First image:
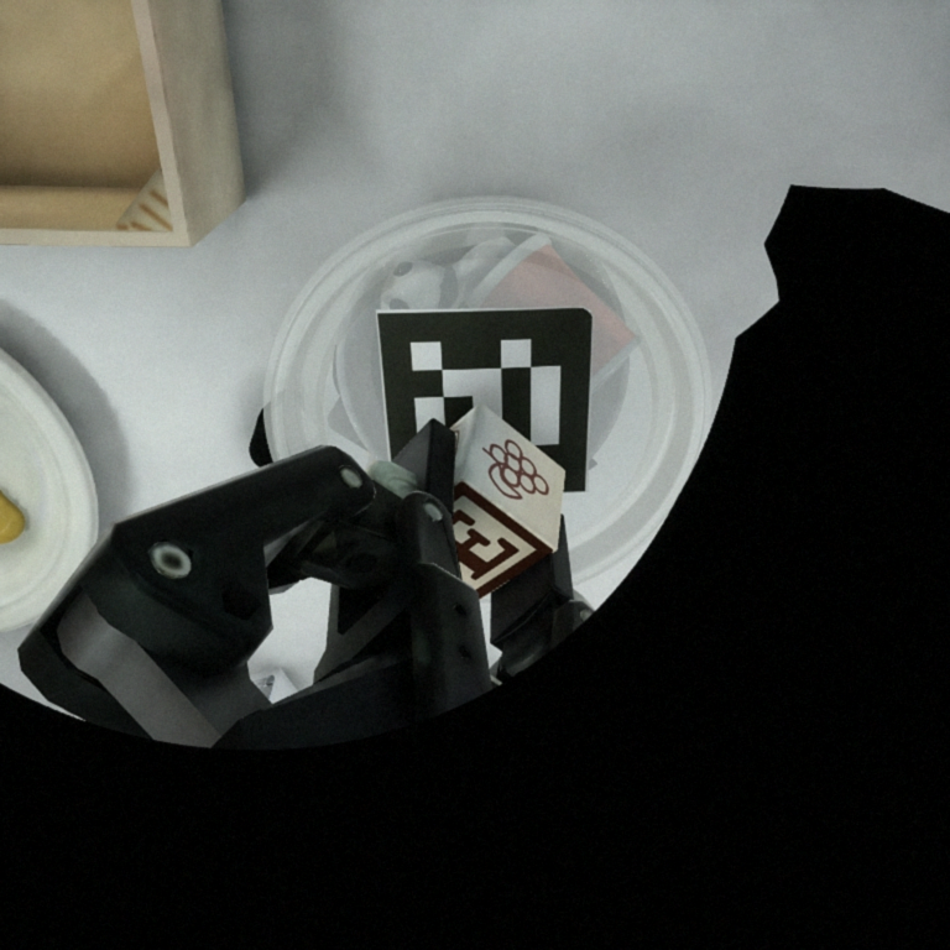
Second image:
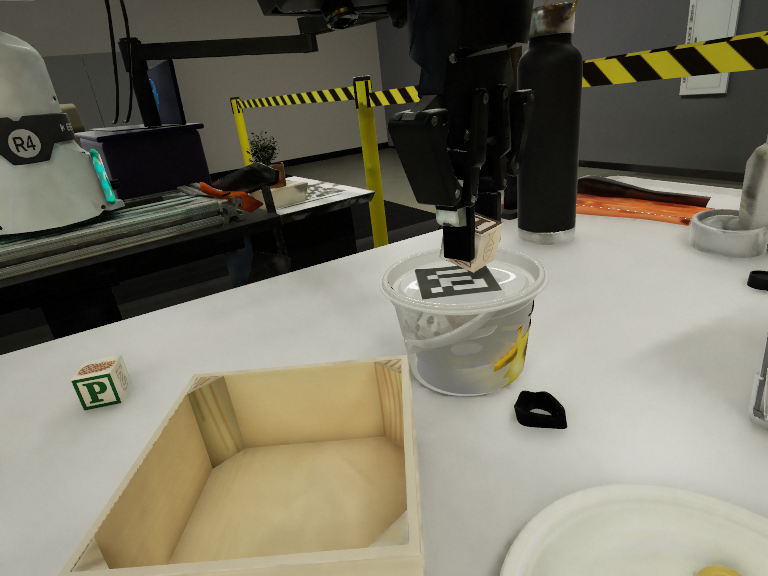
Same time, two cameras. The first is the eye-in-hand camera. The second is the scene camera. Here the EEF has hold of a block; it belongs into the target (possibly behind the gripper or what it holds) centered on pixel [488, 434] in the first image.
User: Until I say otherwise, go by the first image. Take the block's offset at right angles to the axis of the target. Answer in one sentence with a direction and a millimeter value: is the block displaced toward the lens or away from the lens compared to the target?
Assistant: It is displaced 4 mm away from the lens.
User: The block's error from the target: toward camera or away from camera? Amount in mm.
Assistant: Away from camera, 4 mm.
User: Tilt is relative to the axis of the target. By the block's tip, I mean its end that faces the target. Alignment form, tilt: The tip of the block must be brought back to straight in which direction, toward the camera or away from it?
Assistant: The tip must be brought back 10.3° away from the camera.
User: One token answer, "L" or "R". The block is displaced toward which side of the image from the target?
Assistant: L
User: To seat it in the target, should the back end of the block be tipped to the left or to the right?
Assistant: right
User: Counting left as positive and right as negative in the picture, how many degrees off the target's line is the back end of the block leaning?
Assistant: 9.8°
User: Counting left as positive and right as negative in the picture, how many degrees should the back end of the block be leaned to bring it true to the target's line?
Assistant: -9.8°
